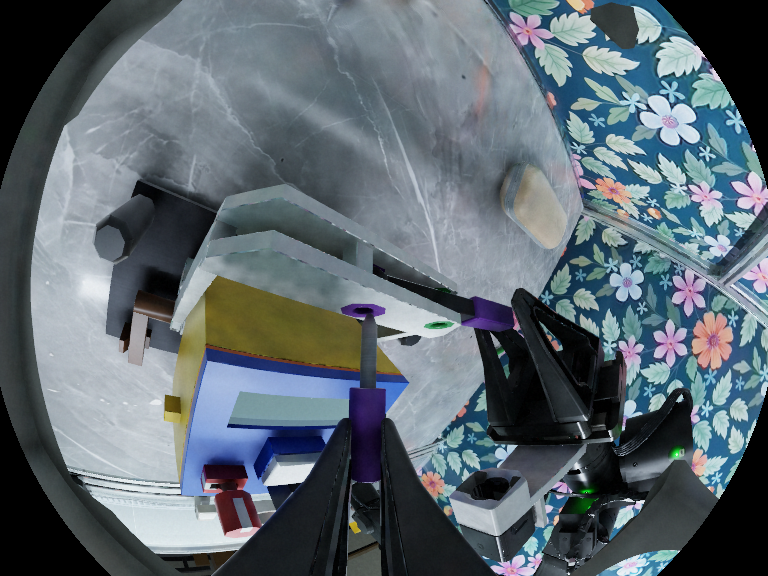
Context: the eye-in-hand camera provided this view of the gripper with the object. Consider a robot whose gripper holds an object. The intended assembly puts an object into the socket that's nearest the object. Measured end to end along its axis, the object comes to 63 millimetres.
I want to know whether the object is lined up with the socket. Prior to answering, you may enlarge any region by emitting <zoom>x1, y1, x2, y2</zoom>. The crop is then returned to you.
<zoom>320, 300, 420, 400</zoom>
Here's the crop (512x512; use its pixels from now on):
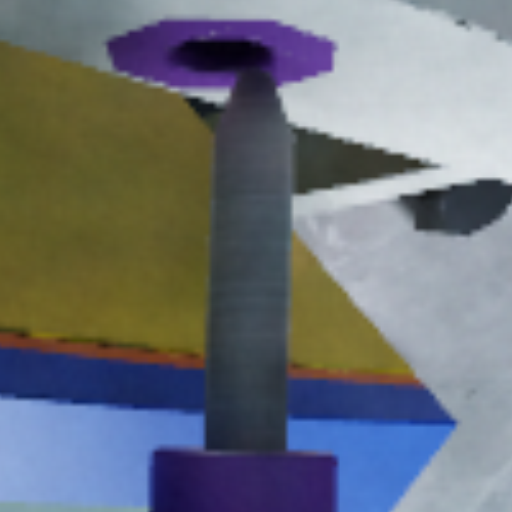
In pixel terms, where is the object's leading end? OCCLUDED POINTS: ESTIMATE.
[255, 71]
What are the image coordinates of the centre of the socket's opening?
[221, 56]
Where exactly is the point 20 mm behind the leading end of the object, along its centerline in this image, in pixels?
[247, 338]
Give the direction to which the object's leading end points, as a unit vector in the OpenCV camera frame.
[0.02, -0.94, 0.33]
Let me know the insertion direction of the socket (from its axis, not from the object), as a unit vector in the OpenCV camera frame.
[-0.01, -0.92, 0.39]
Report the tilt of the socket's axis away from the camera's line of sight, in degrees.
72
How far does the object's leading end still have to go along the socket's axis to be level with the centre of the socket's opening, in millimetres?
1.1 mm
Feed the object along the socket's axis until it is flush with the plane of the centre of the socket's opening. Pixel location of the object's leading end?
[255, 56]
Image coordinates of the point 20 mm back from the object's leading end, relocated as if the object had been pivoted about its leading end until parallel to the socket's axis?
[255, 337]
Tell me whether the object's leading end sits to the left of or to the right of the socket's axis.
Right
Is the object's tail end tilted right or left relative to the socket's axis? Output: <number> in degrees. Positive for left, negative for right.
1
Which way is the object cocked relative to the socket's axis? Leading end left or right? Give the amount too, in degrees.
1° right
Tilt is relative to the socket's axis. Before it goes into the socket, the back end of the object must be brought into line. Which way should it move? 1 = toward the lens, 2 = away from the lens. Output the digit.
1
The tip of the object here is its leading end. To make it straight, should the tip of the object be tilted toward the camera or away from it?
The tip should be tilted 4° away from the camera.
